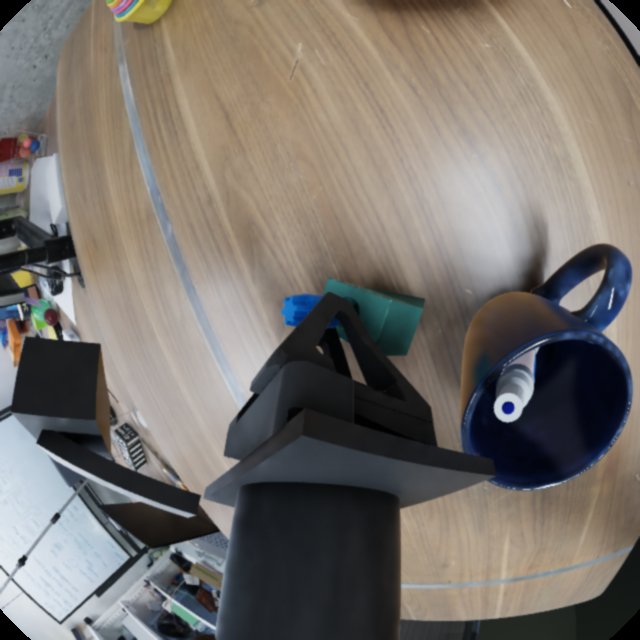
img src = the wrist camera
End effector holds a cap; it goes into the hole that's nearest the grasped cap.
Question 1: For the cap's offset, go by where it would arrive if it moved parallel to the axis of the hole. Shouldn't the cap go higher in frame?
Yes
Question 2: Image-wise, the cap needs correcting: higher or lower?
Higher
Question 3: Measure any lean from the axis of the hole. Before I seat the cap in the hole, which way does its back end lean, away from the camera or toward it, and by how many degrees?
Away from the camera, by 5 degrees.
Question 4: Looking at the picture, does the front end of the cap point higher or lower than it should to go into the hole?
higher
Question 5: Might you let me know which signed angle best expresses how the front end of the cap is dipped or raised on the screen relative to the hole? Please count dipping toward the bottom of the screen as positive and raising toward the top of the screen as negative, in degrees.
-5°
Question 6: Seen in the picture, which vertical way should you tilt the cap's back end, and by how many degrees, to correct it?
Up, 5°
